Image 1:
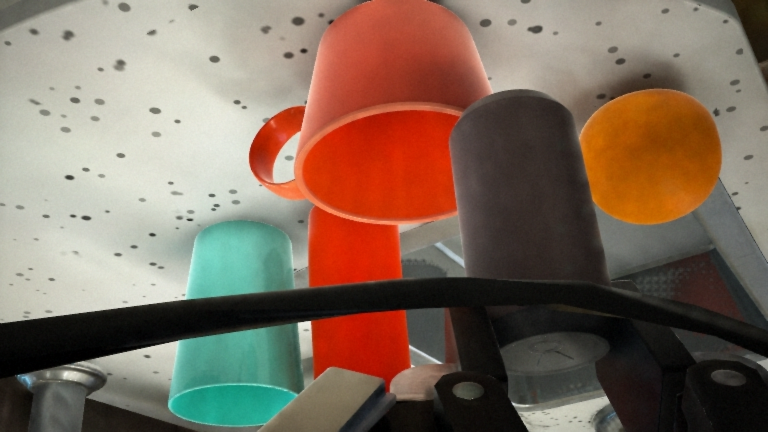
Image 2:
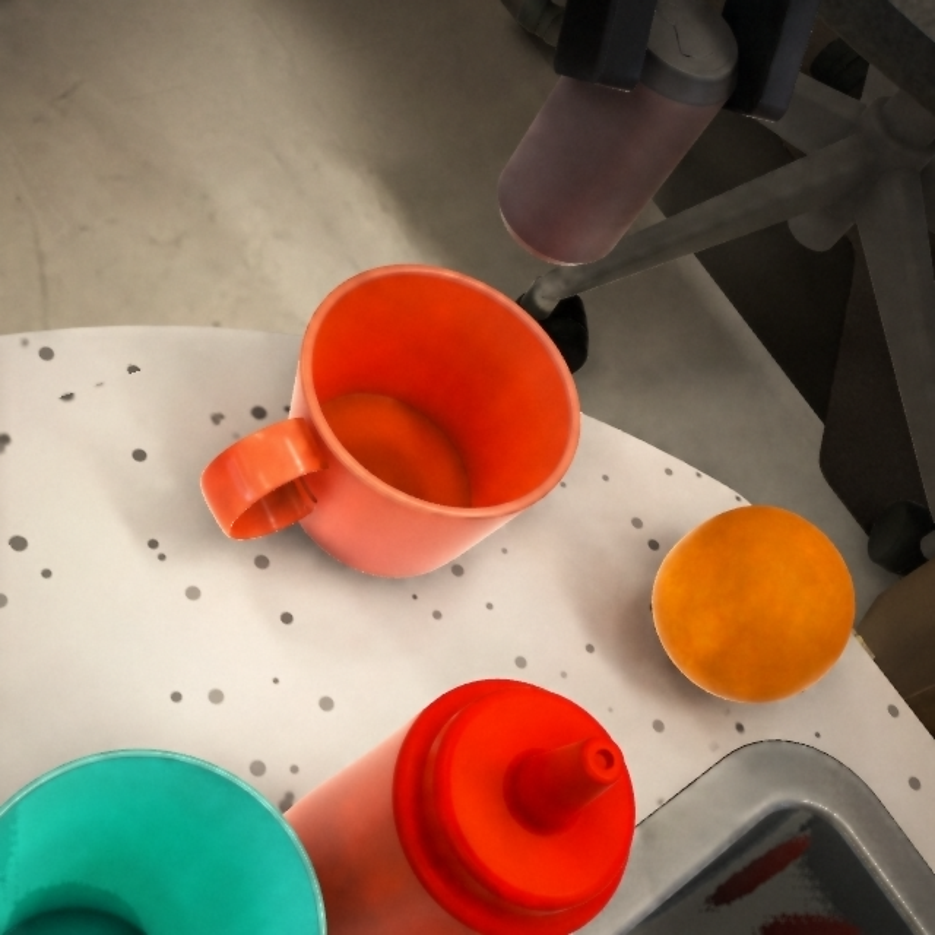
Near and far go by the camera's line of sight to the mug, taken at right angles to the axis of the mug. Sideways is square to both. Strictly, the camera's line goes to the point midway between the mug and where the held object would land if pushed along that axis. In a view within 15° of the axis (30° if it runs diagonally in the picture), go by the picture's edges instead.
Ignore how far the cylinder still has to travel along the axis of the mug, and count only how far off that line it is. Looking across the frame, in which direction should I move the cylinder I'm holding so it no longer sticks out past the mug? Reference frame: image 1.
To the left.

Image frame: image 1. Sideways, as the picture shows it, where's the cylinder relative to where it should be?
Too far right

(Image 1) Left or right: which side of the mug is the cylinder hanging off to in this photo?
right

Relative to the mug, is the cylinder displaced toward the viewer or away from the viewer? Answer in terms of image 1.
Toward the viewer

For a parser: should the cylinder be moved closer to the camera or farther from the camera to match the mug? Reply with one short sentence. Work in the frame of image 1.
It should be moved farther from the camera.
